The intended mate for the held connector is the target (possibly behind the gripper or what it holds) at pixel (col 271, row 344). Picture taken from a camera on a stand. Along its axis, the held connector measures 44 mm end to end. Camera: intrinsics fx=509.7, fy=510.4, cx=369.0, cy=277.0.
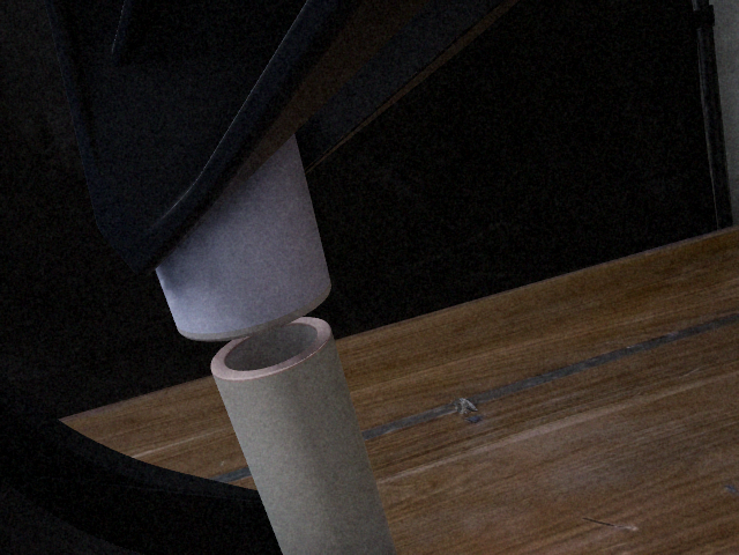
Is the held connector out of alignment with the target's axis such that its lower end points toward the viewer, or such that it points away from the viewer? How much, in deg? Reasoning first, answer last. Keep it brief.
If it were straight, the held connector would be seen about 72° from end-on
It's seen about 71° from end-on
Its tail end leans 72 - 71 = 1° toward the viewer, so its lower end points away from the viewer
So: Away, 1°
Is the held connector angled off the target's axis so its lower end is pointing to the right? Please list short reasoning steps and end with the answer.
Lower end at (256, 305)
20 mm back along its center line: (230, 217)
If it were straight, that would be at (227, 217)
The difference has a component of 2.9 px to the right
At about 5.01 px/mm, that's 2.9 / 5.01 = 0.6 mm
Its tail end leans asin(0.6 / 20) = 2° that way, so its lower end points to the left
So: No
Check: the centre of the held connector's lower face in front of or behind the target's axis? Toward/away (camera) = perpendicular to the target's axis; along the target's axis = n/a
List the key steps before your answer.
Lower end at (256, 305), target at (271, 344)
Gap along the axis ≈ 8.4 mm
Pushed straight on, it lands at (268, 339)
Its miss has a component of 5.8 px away from the viewer
Scale that way ≈ 1.73 px/mm
Offset = 5.8 / 1.73 = 3.4 mm
So: Behind
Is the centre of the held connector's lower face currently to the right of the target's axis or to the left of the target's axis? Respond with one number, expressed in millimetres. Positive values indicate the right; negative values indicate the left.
-0.2
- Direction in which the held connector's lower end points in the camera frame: [0.20, 0.92, 0.33]
